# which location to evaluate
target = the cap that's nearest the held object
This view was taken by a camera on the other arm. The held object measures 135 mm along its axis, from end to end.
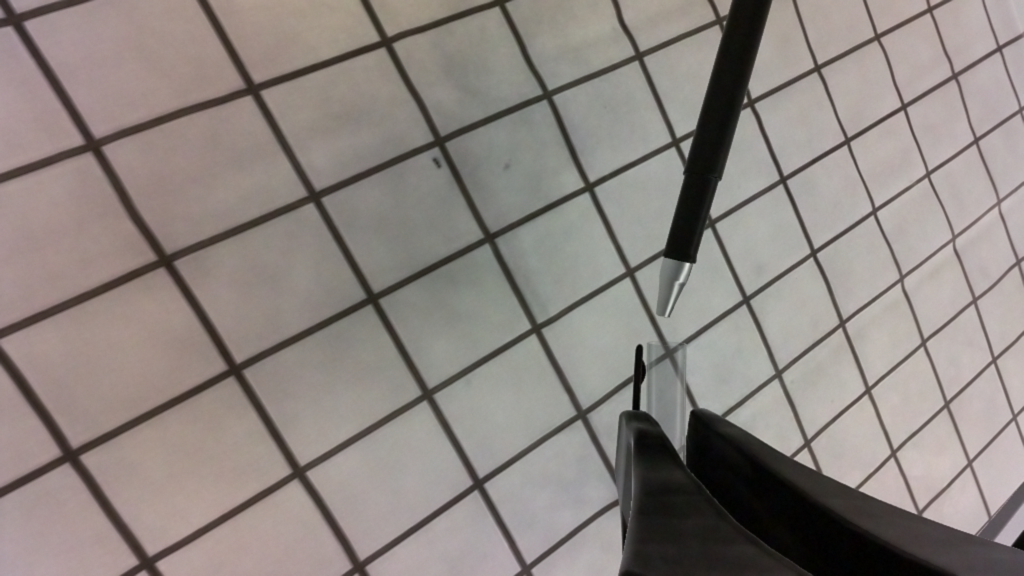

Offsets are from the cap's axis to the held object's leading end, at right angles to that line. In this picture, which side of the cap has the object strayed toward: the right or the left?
It has strayed toward the left.

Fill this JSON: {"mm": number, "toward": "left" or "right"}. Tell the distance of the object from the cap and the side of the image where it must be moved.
{"mm": 1.0, "toward": "right"}

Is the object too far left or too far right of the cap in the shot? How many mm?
Left, 1.0 mm

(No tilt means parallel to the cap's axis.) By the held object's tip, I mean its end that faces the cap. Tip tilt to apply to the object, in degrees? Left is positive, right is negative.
-14.3°

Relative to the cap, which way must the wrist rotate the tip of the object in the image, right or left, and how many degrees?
Right, 14.3 degrees

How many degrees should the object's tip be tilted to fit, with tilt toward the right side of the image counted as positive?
14.3°

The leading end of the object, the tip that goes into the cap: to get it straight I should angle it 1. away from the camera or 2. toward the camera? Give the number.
2
